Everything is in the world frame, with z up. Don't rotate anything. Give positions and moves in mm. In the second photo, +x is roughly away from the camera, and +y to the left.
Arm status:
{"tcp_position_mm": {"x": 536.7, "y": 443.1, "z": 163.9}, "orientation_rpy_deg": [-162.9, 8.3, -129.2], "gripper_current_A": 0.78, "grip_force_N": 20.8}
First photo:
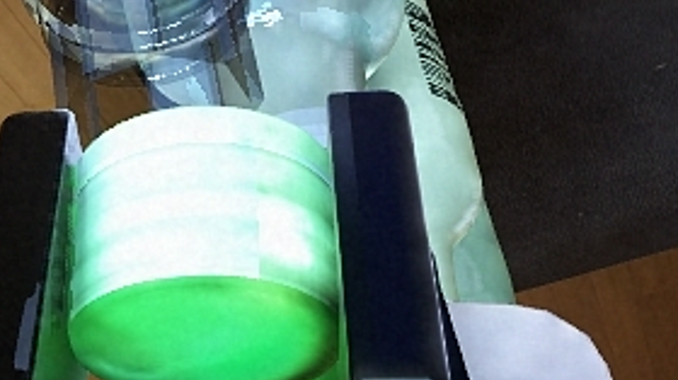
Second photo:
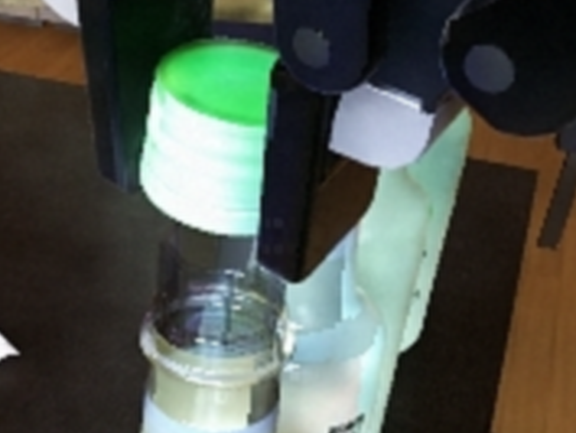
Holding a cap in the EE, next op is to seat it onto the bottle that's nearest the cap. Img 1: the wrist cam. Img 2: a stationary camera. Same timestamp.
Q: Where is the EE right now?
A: {"x": 536.7, "y": 443.1, "z": 163.9}
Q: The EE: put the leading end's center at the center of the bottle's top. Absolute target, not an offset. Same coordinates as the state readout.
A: {"x": 532.7, "y": 442.5, "z": 156.5}
